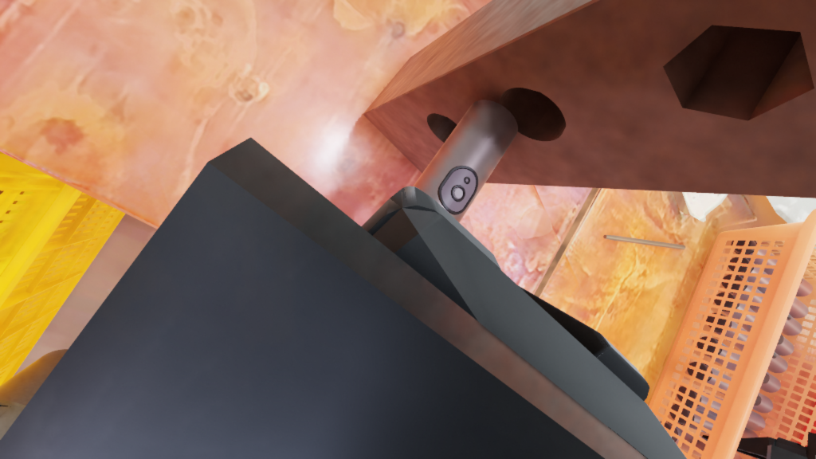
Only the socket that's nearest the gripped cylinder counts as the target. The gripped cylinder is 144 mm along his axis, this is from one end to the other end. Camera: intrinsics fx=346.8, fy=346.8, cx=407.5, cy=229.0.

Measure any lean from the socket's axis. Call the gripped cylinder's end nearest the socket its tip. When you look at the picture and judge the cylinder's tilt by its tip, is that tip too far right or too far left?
The tip is too far left.
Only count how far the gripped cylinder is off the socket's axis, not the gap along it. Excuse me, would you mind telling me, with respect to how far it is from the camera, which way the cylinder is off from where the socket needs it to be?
Too far from the camera
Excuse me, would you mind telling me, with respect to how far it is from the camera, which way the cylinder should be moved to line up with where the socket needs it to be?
Nearer the camera
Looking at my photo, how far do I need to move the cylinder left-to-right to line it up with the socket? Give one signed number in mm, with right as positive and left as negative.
+10.9 mm
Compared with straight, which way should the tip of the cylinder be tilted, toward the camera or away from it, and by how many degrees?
Toward the camera, 6°
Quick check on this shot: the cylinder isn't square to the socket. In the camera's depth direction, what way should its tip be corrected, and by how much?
Toward the camera, 6°
